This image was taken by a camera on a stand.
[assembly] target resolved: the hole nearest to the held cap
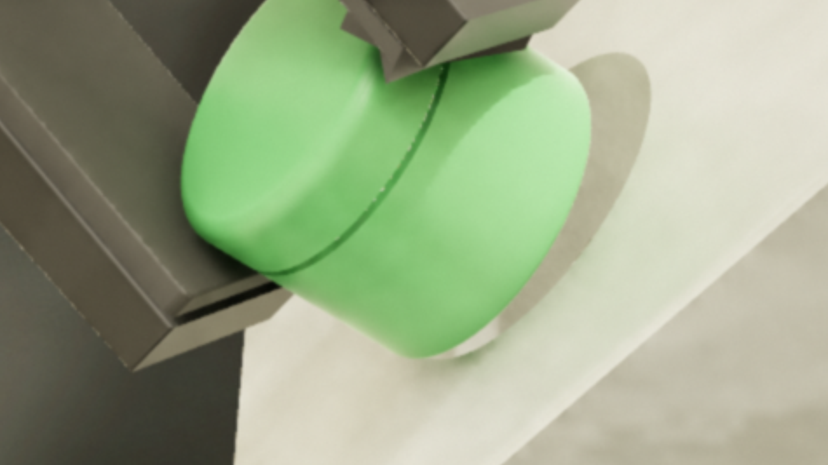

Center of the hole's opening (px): (526, 204)
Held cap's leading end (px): (482, 213)
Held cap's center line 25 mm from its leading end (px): (282, 88)
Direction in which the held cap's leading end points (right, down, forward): [0.76, 0.46, 0.46]
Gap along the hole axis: 3.1 mm
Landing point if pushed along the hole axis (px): (506, 231)
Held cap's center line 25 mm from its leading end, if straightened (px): (285, 69)

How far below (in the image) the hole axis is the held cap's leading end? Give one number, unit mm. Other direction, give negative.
3.2

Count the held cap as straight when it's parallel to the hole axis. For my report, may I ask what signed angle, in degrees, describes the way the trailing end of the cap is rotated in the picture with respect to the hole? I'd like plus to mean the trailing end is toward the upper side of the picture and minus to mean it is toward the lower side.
-4°

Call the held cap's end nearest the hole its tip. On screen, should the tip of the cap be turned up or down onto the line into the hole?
down

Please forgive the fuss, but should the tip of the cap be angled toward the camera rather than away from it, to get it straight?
Yes

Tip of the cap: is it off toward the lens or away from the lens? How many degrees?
Away from the lens, 5°
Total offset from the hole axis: 3.2 mm
